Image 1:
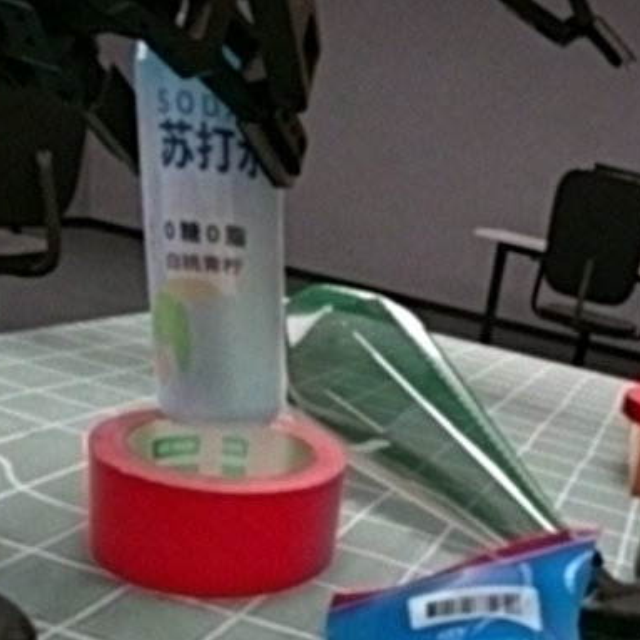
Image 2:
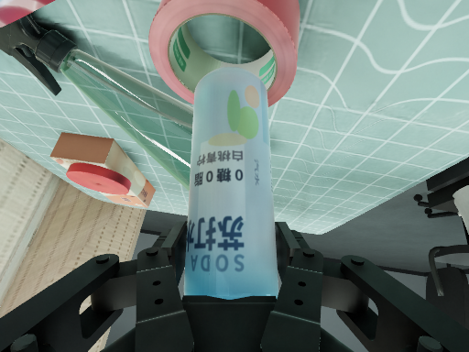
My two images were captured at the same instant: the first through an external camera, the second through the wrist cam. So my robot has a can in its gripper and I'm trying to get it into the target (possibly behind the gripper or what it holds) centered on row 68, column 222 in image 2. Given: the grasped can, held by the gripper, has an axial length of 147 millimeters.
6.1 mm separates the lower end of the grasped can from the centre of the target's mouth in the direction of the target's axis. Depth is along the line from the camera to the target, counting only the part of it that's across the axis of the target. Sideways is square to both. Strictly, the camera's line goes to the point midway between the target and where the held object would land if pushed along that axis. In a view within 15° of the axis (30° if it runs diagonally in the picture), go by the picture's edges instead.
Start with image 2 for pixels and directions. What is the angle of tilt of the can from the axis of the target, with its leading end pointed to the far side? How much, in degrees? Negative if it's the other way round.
-4
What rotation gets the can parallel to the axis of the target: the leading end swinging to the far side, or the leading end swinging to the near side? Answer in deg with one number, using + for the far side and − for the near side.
4
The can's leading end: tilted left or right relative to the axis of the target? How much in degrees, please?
10° left
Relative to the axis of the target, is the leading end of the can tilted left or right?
Left
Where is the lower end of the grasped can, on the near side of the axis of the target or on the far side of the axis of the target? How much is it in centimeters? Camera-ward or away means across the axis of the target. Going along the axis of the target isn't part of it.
0.93 cm to the far side
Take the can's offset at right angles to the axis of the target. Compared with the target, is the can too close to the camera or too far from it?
Too far
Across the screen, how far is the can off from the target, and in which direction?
8.8 mm to the right
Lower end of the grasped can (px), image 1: (223, 421)
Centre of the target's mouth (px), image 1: (225, 444)
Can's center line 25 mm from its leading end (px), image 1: (221, 363)
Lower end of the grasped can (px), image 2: (230, 87)
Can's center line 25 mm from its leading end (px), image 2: (230, 117)
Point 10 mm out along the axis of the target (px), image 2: (219, 79)
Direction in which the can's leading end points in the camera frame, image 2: [-0.01, -0.95, 0.32]
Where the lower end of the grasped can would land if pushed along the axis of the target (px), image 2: (232, 81)
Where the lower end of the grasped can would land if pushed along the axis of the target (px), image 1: (222, 434)
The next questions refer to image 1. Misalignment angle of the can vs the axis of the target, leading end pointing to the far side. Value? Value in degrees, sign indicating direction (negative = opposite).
-9
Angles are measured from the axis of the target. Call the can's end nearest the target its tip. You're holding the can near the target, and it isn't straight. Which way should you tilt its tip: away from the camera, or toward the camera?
away
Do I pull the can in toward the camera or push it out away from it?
Pull it in toward the camera, 12.8 mm.
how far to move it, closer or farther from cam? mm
closer, 12.8 mm
